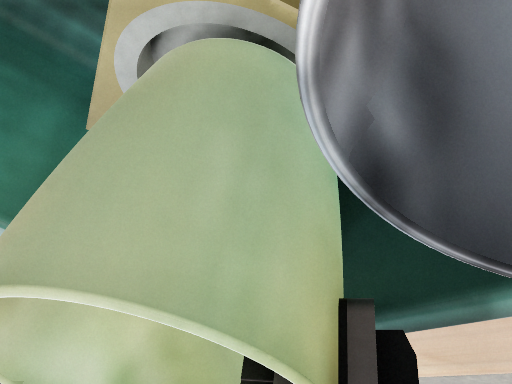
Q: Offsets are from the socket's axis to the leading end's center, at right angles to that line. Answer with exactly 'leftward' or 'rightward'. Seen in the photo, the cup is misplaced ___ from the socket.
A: rightward
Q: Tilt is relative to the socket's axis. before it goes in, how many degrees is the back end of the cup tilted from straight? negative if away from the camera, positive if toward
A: +8°
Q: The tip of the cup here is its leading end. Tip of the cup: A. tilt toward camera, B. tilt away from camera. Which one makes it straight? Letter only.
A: A
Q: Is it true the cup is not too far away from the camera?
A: Yes
